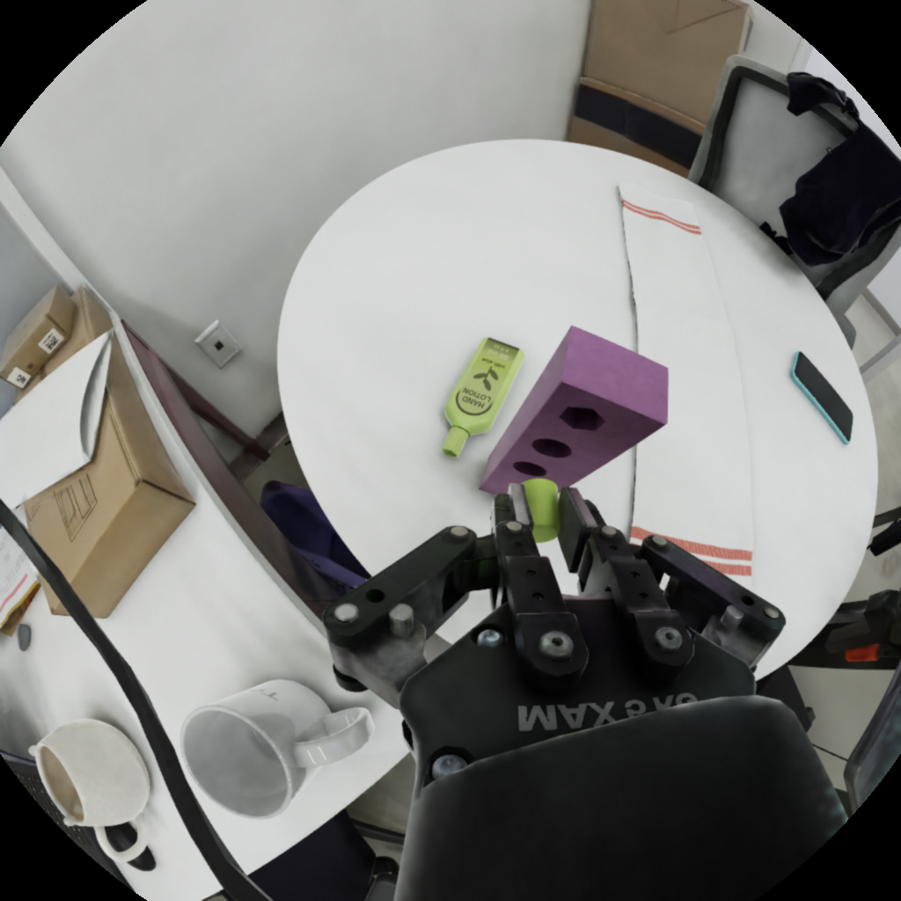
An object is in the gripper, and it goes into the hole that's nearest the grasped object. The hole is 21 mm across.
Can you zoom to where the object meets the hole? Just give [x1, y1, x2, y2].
[470, 410, 630, 570]
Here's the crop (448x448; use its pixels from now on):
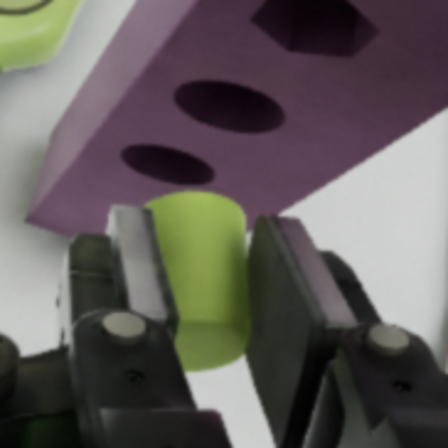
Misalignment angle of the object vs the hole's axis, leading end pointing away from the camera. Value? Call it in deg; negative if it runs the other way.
+15.2
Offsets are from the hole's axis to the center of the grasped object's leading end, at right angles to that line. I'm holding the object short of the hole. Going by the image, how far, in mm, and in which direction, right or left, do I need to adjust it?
2.5 mm, right
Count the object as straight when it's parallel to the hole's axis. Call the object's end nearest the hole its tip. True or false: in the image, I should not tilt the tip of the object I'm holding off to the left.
True
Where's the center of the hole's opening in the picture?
(229, 107)
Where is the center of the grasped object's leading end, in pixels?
(188, 221)
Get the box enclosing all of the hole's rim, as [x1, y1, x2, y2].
[173, 80, 285, 133]
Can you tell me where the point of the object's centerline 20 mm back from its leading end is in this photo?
(194, 327)
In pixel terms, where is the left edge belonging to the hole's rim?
(173, 95)
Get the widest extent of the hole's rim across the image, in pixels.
114 px
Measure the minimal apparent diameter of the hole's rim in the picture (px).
47 px
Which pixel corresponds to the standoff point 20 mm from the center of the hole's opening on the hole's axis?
(205, 209)
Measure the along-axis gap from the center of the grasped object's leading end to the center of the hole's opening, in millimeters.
24.0 mm
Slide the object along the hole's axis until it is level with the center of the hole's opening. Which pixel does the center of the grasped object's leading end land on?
(217, 96)
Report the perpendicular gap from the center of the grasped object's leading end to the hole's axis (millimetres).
4.2 mm
